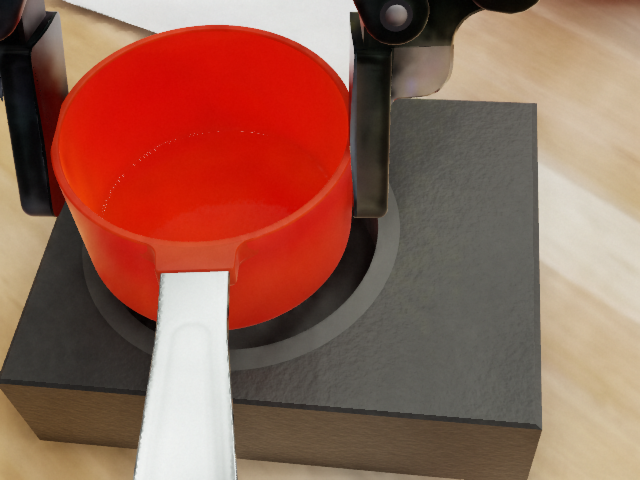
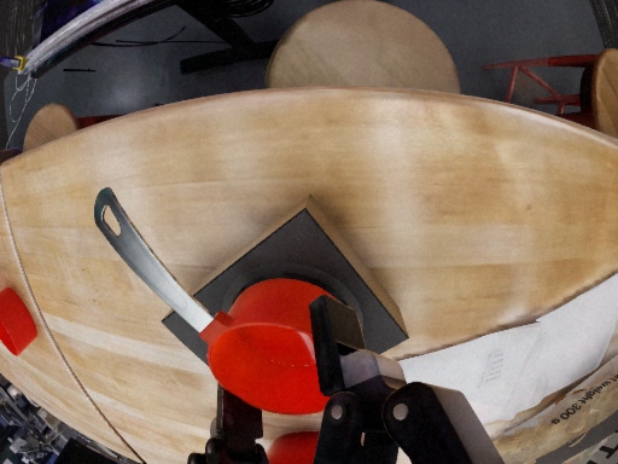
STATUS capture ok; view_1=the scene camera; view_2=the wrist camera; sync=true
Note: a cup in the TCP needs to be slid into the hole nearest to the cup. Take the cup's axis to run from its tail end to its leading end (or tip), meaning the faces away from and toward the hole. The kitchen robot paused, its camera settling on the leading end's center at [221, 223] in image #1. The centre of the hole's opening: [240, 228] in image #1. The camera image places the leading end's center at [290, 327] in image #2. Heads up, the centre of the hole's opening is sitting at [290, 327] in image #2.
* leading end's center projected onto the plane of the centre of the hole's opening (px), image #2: [291, 320]
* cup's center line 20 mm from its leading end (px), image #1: [211, 166]
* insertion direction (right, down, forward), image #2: [0.08, -0.33, 0.94]
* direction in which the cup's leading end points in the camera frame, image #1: [0.02, 0.60, 0.80]
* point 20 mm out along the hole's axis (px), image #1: [227, 174]
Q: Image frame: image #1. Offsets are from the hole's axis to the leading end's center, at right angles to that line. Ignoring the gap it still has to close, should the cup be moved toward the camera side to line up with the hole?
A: No
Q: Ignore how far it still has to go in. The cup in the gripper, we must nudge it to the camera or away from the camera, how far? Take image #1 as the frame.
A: Away from the camera, 1 mm.
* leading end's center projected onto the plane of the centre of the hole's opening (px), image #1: [224, 237]
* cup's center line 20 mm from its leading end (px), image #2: [283, 356]
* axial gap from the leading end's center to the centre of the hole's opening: 0.005 m
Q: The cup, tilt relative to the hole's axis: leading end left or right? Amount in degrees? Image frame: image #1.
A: 3° left
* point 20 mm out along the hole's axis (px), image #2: [284, 353]
